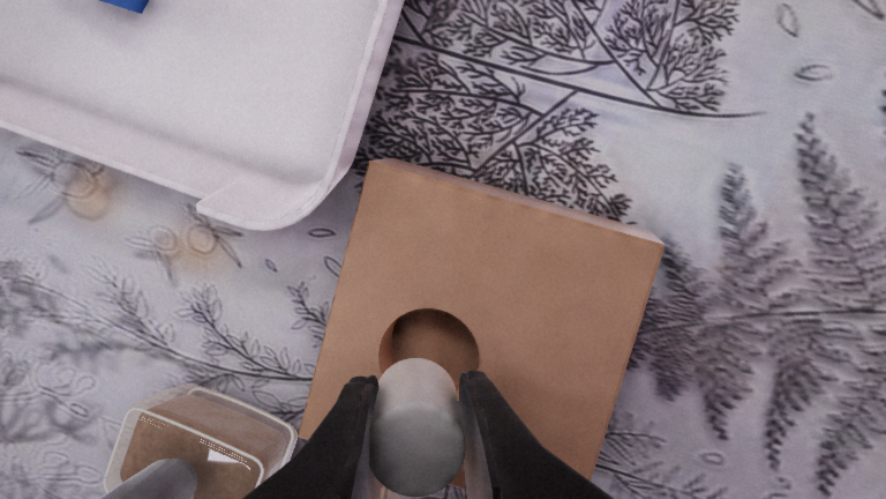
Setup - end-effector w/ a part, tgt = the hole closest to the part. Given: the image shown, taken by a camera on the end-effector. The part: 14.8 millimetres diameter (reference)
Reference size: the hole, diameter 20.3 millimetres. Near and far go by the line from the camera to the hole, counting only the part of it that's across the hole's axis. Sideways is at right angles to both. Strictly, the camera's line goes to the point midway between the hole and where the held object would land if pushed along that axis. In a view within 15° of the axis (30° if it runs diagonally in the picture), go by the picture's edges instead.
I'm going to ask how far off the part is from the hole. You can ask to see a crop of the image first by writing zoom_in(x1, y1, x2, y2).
zoom_in(300, 259, 540, 499)
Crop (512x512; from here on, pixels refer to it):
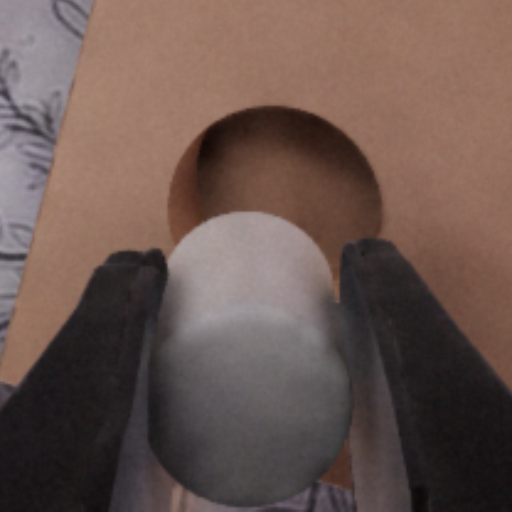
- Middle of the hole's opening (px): x=274, y=212
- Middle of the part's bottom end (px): x=246, y=296
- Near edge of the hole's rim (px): x=326, y=120
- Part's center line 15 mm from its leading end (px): x=247, y=349
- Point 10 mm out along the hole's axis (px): x=258, y=240
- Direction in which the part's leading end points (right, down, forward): [-0.03, -0.10, 0.99]
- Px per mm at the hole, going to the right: 10.7
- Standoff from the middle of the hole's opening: 17 mm
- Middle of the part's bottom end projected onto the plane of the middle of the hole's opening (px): x=275, y=243
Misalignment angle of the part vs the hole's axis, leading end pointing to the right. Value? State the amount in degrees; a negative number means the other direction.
-7
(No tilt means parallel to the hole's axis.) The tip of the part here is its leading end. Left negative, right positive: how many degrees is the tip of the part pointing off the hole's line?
-7°
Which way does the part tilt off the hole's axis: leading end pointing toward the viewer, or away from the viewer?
Away
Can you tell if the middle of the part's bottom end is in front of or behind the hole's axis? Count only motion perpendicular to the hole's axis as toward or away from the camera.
Behind
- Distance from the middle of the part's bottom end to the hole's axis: 3 mm
